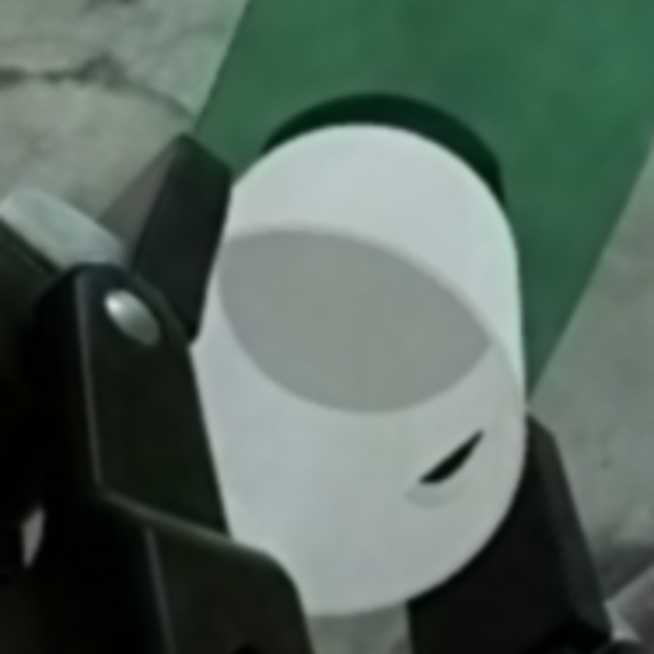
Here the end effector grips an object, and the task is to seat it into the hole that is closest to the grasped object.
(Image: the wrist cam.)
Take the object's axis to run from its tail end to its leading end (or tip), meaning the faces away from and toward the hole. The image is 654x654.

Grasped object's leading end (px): (362, 275)
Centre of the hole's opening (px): (371, 244)
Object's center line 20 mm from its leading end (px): (342, 328)
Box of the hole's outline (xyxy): [224, 94, 518, 384]
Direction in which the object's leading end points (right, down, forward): [0.19, -0.14, 0.97]
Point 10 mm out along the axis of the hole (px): (368, 261)
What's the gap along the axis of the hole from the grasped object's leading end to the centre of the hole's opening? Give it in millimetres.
Unclear from nearly end-on: probably 7 to 25 mm. A look from the side would settle it.
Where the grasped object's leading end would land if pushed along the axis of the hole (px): (365, 255)
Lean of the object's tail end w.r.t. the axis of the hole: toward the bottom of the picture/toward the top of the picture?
Down
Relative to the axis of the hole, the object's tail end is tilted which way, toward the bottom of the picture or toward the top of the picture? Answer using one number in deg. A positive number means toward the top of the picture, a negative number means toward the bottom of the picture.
-4
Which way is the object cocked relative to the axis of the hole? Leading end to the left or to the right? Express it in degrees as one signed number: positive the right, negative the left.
5
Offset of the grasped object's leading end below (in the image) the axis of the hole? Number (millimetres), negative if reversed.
1.8
